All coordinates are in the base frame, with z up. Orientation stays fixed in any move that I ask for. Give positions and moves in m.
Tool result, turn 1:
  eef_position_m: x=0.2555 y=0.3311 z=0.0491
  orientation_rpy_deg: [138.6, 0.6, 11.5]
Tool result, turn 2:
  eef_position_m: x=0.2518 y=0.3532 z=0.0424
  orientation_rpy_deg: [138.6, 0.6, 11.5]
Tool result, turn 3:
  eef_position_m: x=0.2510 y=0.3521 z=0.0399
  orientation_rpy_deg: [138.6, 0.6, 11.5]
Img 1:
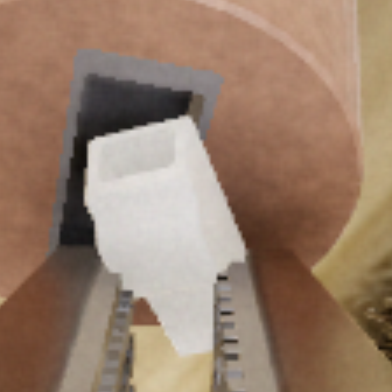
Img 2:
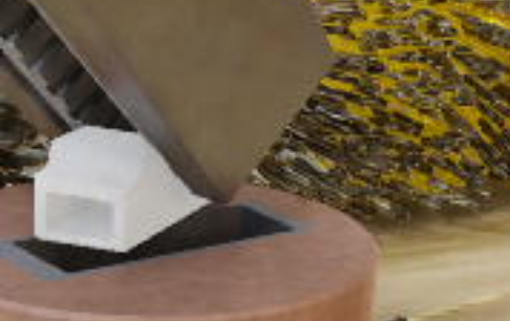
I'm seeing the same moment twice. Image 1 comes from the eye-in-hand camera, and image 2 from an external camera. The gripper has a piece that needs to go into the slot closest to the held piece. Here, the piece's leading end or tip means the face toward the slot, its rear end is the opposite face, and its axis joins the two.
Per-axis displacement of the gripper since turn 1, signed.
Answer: x=-0.0045 y=0.0210 z=-0.0092
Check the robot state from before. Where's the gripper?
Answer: x=0.2510 y=0.3521 z=0.0399
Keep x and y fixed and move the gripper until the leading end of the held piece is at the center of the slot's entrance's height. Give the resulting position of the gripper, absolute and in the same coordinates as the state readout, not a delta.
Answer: x=0.2510 y=0.3521 z=0.0393
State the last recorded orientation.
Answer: [138.6, 0.6, 11.5]
